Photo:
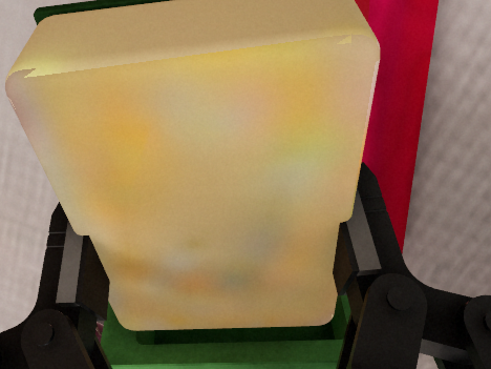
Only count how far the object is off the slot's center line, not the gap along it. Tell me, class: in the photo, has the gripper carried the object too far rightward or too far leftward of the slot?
It has carried it too far leftward.
